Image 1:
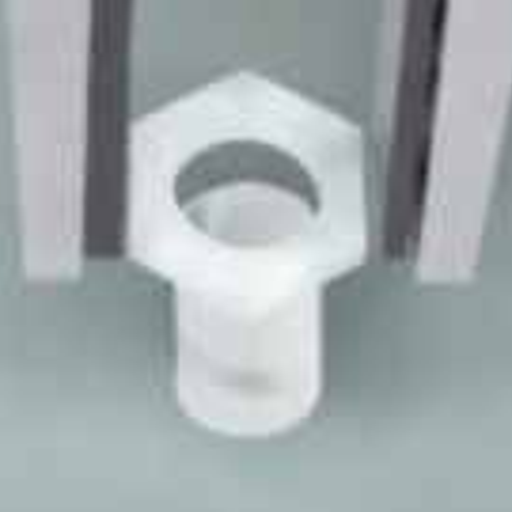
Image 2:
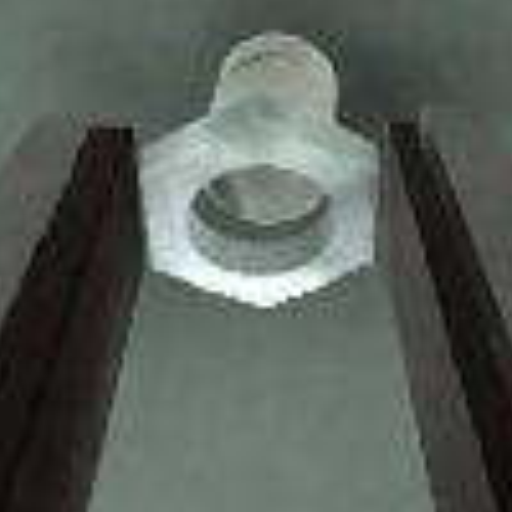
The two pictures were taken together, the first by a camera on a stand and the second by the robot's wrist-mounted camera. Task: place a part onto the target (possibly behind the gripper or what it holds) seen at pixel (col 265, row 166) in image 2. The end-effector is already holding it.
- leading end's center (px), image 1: [245, 205]
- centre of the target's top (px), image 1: [246, 228]
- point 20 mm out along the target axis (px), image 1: [244, 34]
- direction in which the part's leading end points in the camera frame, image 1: [-0.07, 0.46, 0.88]
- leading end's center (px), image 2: [261, 191]
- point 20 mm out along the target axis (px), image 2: [243, 301]
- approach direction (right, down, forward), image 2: [0.03, -0.41, 0.91]
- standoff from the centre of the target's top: 3.2 mm
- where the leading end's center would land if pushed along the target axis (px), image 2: [263, 173]
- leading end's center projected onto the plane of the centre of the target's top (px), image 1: [245, 234]
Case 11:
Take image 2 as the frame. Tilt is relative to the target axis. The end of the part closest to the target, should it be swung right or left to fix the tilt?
It should be swung right.
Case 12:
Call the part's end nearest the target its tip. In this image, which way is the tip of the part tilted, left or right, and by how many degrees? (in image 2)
Left, 6.5 degrees
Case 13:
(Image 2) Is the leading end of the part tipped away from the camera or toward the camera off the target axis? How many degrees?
14.8° toward
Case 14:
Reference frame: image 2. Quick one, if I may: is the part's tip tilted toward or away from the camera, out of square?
Toward
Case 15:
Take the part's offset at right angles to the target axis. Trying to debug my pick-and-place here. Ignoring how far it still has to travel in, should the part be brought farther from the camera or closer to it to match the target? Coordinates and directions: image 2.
Closer
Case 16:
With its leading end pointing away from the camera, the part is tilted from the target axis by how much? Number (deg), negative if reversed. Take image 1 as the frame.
15.5
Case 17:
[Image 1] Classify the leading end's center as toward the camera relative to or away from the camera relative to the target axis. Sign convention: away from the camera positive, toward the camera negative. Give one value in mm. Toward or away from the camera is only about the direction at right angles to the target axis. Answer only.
-0.6
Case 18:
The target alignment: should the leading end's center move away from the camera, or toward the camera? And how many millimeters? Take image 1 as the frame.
0.6 mm away
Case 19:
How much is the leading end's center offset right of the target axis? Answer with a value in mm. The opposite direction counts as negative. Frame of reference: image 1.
-0.1
